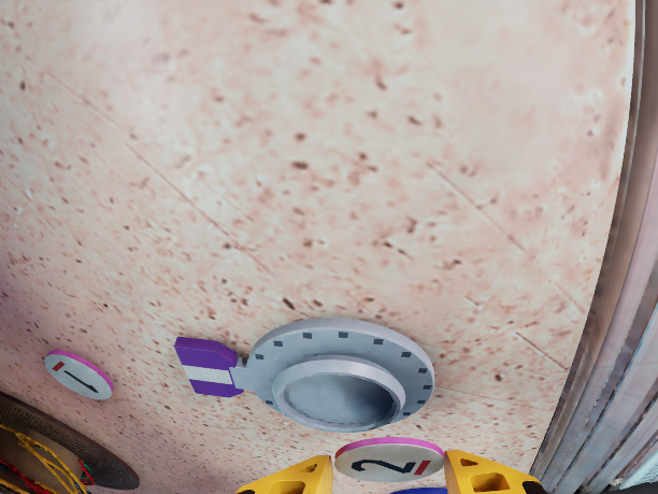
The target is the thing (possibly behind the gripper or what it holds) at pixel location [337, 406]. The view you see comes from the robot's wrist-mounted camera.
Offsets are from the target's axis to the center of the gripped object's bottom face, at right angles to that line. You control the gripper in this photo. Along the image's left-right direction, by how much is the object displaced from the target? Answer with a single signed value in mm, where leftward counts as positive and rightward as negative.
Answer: -19.8 mm

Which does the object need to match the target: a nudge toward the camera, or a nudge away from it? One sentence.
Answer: It needs a nudge toward the camera.

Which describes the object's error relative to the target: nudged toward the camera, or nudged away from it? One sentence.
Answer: It's nudged away from the camera.

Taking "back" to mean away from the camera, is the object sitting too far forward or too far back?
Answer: too far back
